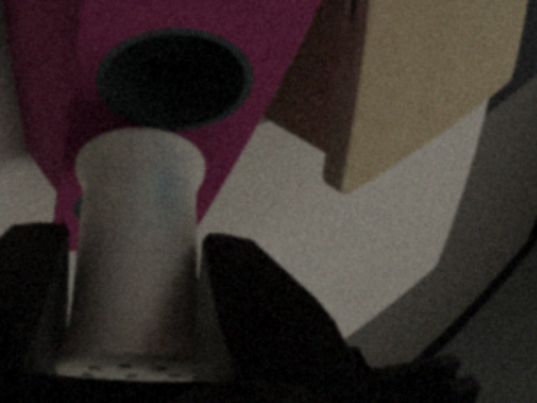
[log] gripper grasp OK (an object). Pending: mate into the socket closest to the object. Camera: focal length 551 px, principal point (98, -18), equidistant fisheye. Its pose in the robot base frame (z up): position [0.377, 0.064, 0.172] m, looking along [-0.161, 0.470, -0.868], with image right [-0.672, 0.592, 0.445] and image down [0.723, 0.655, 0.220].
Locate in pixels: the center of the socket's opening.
(174, 85)
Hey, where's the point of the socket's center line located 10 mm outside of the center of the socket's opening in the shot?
(175, 122)
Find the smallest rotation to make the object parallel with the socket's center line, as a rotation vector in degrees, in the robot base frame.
[-2, 2, 2]
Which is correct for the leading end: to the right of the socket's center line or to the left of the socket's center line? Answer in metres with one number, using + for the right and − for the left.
-0.0073
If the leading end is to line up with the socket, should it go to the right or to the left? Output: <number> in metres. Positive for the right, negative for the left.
+0.0073
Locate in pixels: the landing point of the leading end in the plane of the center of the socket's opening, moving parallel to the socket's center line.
(141, 133)
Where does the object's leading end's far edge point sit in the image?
(140, 199)
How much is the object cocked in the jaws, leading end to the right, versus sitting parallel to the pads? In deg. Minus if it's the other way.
0
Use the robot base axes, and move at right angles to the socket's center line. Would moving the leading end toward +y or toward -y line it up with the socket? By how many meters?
-y, 0.0115 m
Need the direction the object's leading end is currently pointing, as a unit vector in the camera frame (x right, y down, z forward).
[0.08, -0.58, 0.81]
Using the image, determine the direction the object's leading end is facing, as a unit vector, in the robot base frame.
[-0.60, 0.04, -0.80]
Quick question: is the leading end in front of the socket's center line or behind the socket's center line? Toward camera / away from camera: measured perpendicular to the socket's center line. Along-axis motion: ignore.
behind
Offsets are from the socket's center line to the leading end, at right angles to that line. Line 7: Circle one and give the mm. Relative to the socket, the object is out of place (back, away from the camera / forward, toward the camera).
Back, away from the camera, 18.3 mm
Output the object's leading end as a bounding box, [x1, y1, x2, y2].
[76, 125, 205, 199]
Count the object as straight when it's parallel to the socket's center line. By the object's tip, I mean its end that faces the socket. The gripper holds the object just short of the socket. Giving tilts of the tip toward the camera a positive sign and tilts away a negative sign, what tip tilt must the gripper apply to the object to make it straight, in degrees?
+3°
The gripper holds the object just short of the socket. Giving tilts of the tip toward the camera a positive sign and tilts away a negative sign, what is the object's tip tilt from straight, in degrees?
-3°
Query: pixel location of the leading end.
(140, 166)
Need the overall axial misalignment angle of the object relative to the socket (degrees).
4°
